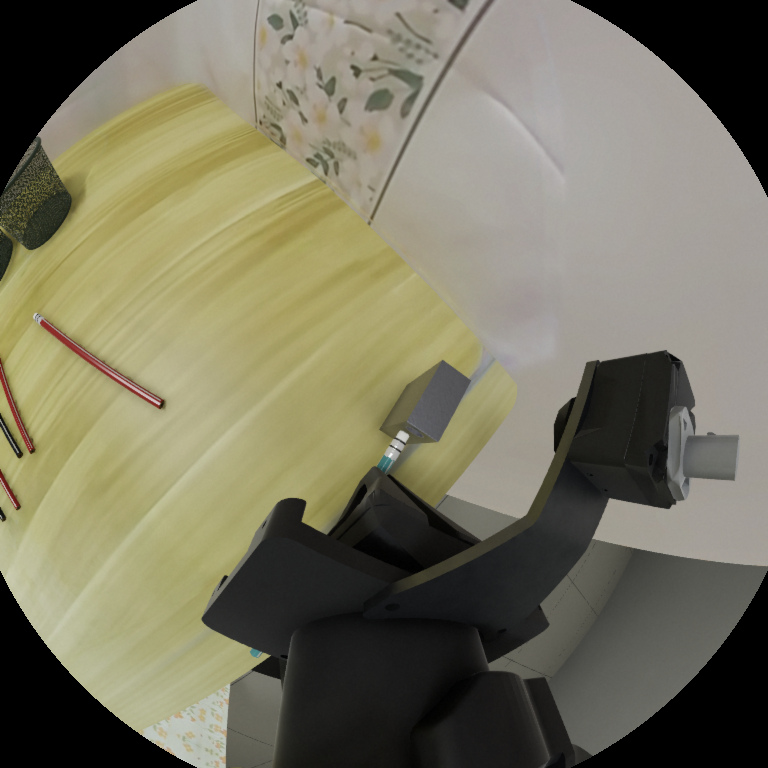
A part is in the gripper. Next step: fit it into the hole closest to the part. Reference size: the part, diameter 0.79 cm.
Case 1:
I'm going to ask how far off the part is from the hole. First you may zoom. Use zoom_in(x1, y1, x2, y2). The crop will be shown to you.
zoom_in(350, 400, 450, 500)
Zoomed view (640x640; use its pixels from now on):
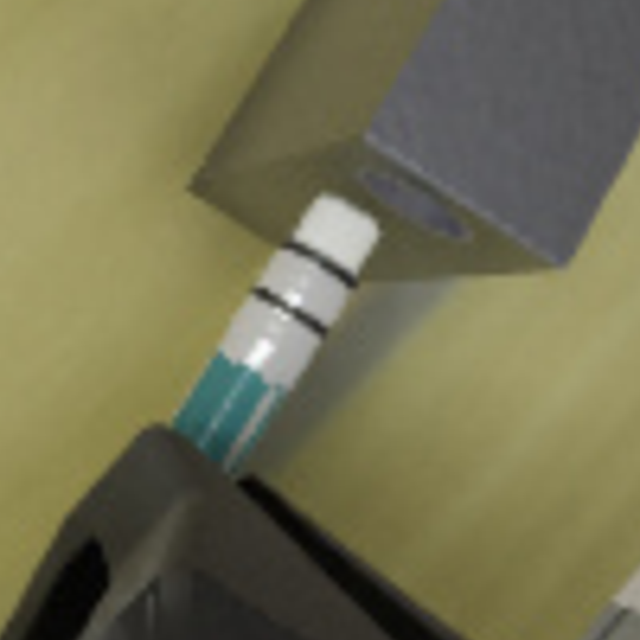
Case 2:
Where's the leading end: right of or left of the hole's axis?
Left
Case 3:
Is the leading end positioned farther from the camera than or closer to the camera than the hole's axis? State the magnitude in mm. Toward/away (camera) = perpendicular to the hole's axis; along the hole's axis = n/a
Can't tell exactly from this view: probably between 6.0 mm closer and 6.0 mm farther. I'd look again from closer, or from another side.
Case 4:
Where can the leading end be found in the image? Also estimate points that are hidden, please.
x=351, y=210
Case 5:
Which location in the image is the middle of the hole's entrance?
x=414, y=205
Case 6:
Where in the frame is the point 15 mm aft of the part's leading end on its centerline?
x=264, y=351
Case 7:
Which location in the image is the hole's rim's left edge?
x=365, y=176
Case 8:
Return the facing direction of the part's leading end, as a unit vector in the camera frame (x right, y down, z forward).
[0.53, -0.81, 0.26]
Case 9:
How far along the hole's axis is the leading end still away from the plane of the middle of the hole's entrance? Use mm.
3.0 mm
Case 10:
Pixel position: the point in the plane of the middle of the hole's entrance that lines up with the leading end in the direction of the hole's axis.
x=368, y=183
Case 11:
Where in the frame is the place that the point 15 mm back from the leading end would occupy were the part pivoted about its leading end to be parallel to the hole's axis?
x=266, y=351
